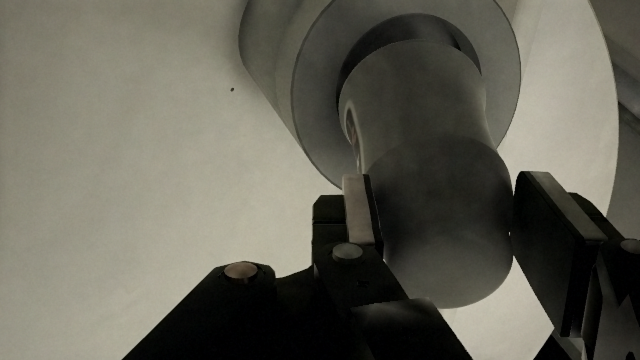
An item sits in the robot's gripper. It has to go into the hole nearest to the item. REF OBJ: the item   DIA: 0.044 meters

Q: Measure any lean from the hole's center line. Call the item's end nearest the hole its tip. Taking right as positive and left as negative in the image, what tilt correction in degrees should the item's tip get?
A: -11°
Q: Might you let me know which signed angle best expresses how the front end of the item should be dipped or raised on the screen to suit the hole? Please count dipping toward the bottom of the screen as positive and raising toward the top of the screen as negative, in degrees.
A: +19°
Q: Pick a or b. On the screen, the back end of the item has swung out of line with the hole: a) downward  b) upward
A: a
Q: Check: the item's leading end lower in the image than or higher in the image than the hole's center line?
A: Lower
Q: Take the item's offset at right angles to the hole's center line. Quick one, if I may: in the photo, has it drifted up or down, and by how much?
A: Down, 1.5 mm
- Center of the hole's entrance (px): x=410, y=91
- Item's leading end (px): x=411, y=104
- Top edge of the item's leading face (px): x=418, y=37
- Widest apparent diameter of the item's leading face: 147 px
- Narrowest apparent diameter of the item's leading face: 122 px
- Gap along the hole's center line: 9.2 mm
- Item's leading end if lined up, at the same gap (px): x=421, y=98
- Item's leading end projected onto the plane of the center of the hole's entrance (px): x=401, y=97
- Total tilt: 22 degrees
